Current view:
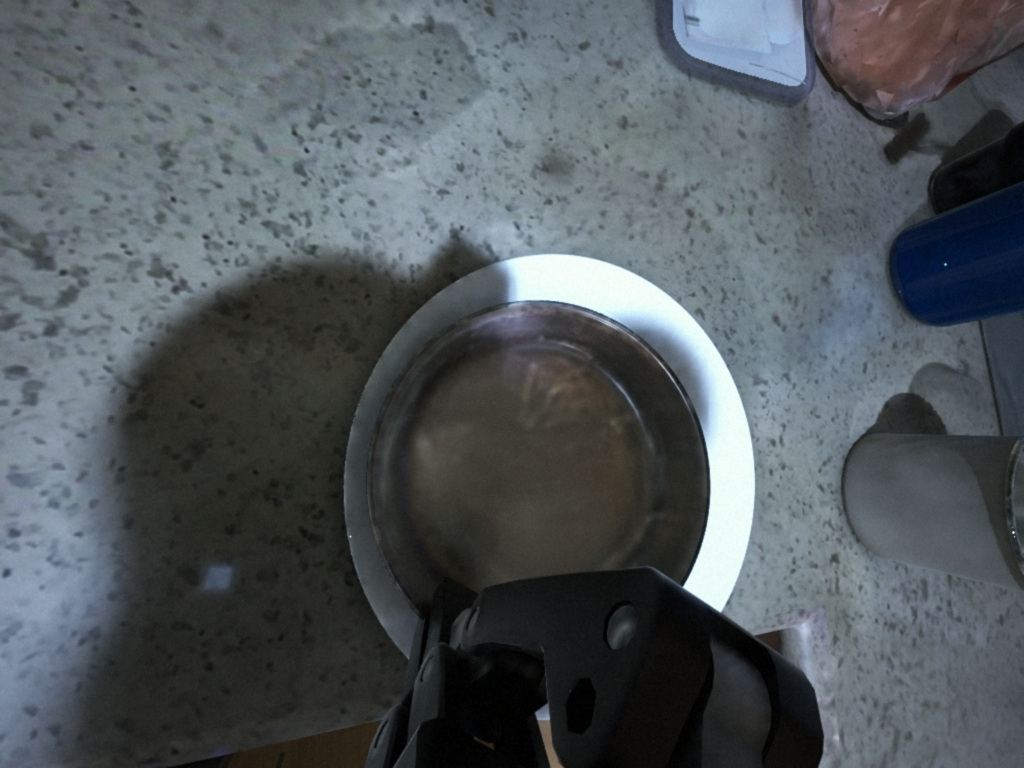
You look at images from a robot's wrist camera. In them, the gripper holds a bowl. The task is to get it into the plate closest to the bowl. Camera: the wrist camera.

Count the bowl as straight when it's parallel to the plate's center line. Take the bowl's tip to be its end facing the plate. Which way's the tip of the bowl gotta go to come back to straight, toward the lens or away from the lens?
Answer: Toward
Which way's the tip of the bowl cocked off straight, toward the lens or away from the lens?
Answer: Away
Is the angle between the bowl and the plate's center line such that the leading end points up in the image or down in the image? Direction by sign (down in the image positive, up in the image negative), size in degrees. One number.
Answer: 3
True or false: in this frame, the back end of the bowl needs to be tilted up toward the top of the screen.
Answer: False
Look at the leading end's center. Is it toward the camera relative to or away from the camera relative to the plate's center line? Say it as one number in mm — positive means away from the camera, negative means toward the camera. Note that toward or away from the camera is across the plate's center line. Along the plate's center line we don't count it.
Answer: -32
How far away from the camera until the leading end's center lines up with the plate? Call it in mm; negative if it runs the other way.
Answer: 32
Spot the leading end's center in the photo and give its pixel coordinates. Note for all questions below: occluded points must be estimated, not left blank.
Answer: [536, 465]
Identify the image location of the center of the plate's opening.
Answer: [587, 469]
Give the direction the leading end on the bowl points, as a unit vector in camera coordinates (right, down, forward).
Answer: [-0.21, 0.19, 0.96]
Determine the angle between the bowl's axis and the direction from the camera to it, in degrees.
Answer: 16°
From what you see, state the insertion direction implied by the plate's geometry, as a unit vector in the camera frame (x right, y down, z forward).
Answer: [-0.31, 0.12, 0.94]
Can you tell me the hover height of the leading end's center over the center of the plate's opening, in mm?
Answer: 11 mm
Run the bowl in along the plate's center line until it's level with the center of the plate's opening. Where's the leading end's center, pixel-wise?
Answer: [527, 463]
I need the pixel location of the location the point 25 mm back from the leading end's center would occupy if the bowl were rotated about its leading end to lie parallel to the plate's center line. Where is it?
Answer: [560, 471]
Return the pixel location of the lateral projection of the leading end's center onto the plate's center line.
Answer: [599, 471]
